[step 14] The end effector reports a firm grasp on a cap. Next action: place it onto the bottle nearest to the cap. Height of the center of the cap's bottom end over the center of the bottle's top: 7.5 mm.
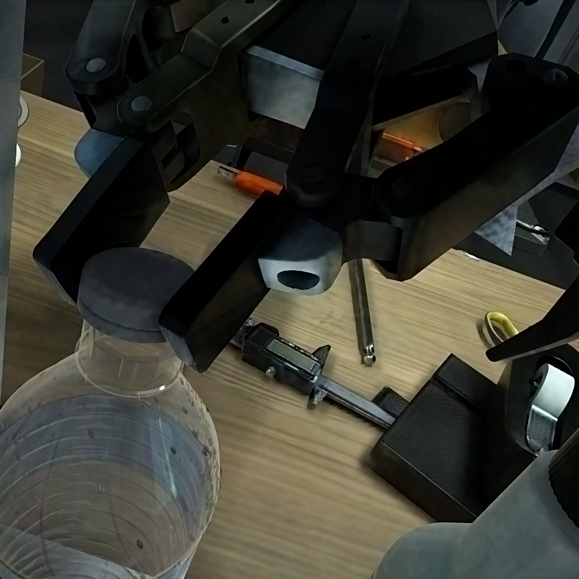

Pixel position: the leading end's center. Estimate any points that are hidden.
(139, 309)

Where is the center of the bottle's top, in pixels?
(136, 330)

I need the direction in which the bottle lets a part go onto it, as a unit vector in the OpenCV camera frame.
[-0.32, 0.77, 0.55]

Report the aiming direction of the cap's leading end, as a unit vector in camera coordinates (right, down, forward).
[-0.27, 0.85, 0.46]

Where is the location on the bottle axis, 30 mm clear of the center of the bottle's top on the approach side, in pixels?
(162, 222)

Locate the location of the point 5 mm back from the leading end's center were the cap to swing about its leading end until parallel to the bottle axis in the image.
(143, 292)

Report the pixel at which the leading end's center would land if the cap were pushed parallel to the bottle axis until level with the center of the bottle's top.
(133, 333)

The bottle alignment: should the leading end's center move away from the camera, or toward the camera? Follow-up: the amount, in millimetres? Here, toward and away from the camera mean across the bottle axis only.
Away, 1 mm

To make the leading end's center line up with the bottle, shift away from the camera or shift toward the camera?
Away

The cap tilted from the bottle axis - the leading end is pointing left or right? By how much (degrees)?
Right, 2.1 degrees

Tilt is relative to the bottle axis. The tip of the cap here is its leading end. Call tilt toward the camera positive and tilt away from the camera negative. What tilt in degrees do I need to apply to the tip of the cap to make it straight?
-6.8°

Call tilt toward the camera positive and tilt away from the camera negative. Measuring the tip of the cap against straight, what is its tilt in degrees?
+6.8°

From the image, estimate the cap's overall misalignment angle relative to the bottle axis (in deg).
7.1 degrees
